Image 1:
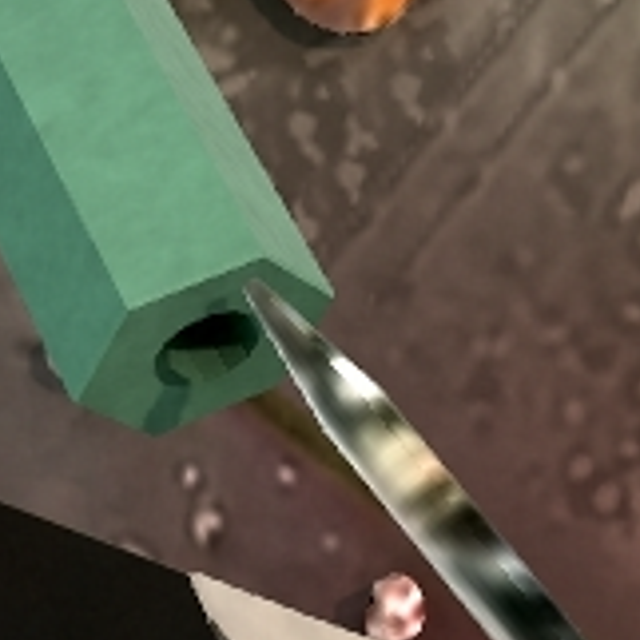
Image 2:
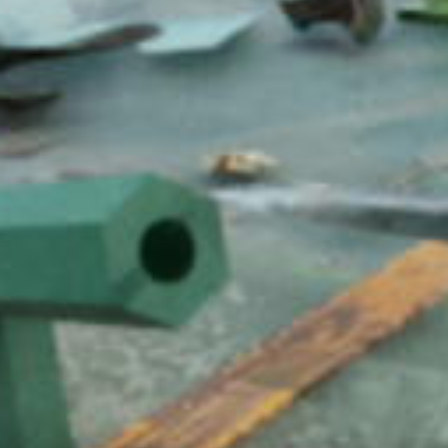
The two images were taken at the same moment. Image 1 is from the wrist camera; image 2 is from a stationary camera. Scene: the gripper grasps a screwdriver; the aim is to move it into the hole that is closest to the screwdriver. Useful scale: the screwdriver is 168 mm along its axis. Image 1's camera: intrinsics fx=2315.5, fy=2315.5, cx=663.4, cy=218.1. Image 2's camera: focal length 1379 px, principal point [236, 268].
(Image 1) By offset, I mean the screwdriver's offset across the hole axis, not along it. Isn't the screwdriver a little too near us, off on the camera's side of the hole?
Yes
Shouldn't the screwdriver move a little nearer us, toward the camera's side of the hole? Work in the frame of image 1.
No
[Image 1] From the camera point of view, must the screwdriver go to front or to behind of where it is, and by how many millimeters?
To behind, 9.5 mm
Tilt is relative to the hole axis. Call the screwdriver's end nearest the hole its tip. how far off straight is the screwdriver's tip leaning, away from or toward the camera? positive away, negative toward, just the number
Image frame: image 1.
-5°
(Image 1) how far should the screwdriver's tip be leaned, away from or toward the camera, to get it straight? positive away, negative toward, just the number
+5°
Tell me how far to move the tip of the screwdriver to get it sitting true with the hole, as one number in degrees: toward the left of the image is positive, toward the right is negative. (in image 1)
-9°
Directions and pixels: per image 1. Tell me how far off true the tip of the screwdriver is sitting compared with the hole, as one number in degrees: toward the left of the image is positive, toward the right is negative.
9°
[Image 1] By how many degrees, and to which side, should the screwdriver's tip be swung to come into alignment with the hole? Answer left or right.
9 degrees, right
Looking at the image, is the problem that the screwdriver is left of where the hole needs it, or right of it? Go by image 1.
It's right of it.
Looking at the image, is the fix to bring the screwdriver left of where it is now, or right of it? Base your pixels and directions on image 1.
The fix is to bring it left.
